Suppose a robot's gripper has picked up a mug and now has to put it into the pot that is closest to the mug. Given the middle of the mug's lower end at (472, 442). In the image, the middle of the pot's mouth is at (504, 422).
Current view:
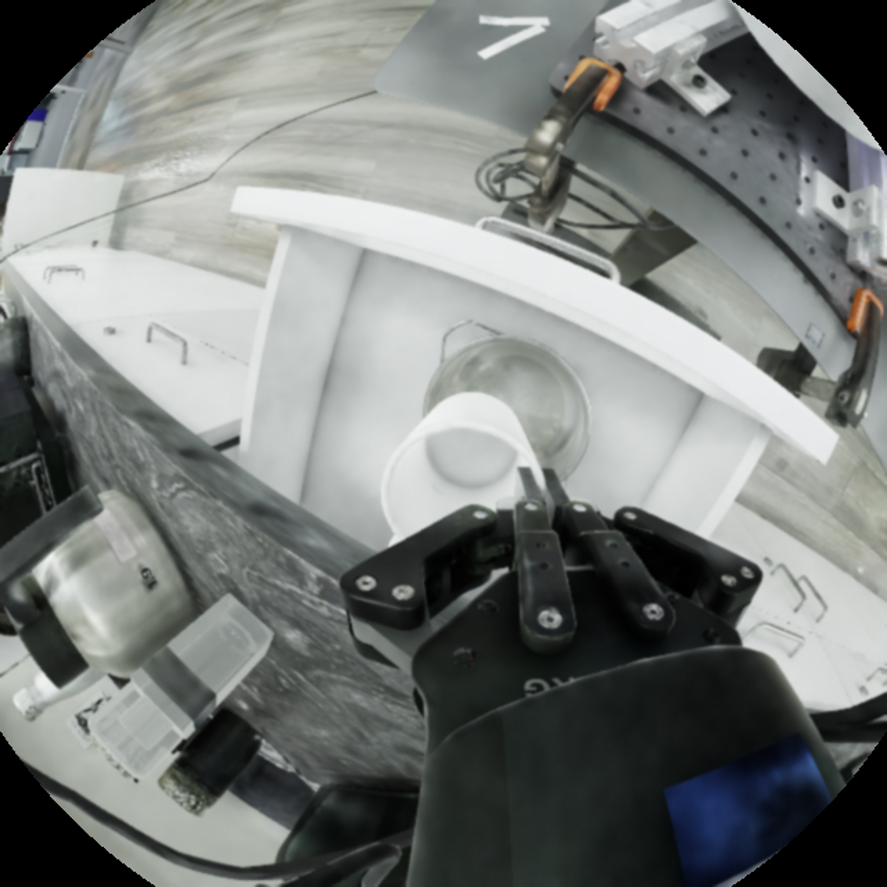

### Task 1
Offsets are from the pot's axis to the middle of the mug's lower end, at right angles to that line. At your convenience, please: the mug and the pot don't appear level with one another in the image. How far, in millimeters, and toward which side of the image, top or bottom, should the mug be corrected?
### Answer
Toward the top, 7 mm

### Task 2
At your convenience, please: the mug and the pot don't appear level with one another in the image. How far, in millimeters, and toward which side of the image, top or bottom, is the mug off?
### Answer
Toward the bottom, 7 mm

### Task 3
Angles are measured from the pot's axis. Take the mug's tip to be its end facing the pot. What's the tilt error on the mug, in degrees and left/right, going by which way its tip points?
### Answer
10° left

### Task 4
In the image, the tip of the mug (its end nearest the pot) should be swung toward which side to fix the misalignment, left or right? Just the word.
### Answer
right
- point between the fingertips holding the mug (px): (533, 485)
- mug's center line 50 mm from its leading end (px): (467, 472)
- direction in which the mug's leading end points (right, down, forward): [0.12, -0.32, 0.94]

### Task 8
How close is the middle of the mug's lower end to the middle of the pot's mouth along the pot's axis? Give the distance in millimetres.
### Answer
Can't tell exactly from this far: roughly 15 to 41 mm. A closer look would settle it.
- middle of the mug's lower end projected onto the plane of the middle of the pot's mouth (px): (481, 430)
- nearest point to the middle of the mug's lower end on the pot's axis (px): (497, 433)
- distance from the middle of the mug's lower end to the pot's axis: 18 mm
